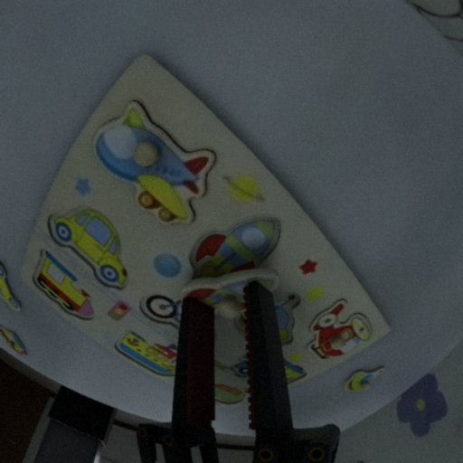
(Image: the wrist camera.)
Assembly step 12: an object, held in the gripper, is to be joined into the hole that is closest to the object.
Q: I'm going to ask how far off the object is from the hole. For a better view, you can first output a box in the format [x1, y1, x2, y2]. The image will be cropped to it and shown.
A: [150, 170, 350, 370]
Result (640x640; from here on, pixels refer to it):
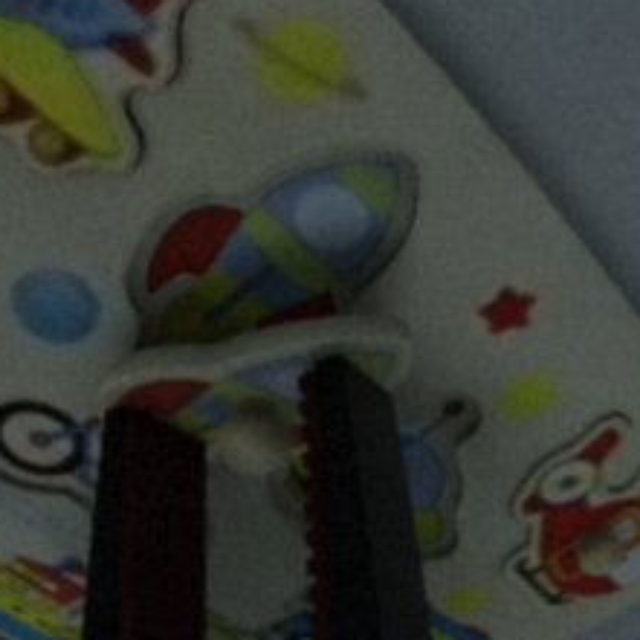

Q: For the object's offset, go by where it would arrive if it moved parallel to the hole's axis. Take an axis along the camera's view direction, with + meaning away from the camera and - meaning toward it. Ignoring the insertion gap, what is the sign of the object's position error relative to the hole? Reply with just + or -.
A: +

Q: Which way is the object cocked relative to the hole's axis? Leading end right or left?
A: left

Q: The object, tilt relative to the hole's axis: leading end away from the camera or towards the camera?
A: towards
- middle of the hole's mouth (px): [266, 278]
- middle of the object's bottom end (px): [243, 390]
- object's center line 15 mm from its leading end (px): [242, 466]
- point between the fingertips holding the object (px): [247, 420]
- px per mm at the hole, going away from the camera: 4.3
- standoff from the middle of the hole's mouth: 20.0 mm
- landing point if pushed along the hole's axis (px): [247, 327]
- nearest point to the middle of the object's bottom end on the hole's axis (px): [265, 339]
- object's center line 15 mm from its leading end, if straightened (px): [240, 447]
